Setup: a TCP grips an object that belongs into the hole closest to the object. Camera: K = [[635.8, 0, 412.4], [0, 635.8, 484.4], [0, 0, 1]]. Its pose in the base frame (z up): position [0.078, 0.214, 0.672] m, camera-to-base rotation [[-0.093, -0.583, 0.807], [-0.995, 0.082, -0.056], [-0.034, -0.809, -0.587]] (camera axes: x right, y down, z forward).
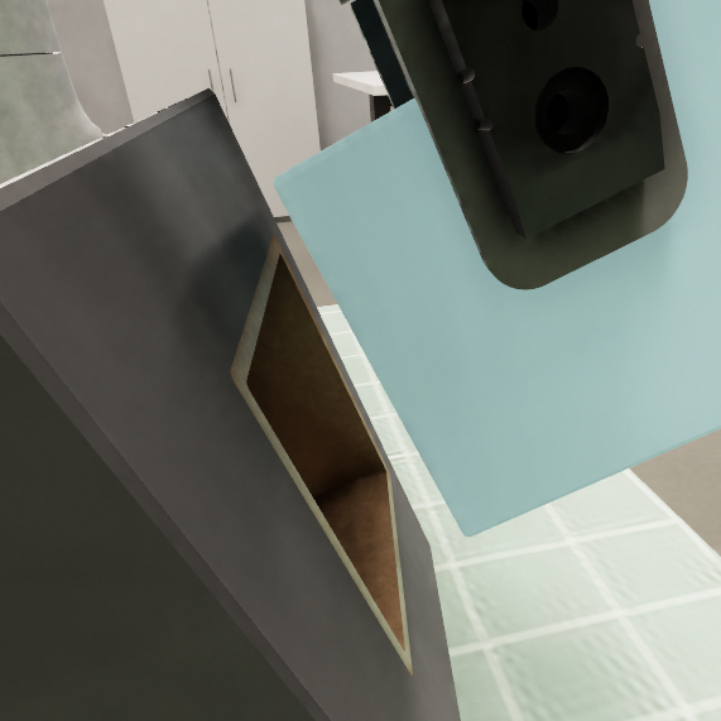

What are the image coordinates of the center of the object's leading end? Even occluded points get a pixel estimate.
[379, 330]
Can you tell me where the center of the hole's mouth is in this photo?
[339, 441]
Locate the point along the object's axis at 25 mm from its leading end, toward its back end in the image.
[527, 256]
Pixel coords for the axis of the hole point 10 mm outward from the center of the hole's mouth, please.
[393, 421]
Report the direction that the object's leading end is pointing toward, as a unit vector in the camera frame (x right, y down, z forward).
[-0.90, 0.41, 0.17]
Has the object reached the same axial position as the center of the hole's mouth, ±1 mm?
No
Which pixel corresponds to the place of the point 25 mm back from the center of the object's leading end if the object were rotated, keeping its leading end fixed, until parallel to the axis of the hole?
[532, 271]
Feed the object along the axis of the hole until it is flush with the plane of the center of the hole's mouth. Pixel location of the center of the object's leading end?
[299, 362]
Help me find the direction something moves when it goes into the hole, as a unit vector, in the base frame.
[0.00, 0.95, -0.31]
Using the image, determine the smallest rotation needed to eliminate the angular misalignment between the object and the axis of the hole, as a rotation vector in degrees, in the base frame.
[5, 0, -1]
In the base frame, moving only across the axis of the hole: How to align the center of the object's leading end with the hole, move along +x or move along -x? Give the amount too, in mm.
1.0 mm -x
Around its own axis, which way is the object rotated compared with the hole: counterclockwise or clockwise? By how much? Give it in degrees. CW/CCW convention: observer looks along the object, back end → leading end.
7 degrees clockwise
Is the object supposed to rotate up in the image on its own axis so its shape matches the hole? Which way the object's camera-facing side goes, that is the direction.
No
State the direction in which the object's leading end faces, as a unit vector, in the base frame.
[-0.02, 0.92, -0.40]
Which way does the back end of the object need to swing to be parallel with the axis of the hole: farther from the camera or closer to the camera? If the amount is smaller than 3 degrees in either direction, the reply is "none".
none
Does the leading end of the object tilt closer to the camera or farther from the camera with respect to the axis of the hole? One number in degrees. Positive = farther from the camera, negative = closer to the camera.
1
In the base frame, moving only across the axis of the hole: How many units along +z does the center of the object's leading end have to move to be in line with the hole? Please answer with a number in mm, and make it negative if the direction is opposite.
-14.8
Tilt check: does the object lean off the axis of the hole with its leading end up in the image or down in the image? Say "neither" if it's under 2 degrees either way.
Down
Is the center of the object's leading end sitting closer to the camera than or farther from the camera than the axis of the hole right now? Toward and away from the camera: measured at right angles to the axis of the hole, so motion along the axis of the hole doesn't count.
Closer
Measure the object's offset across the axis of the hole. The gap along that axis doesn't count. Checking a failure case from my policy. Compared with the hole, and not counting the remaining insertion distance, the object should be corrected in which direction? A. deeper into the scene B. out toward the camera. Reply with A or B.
A
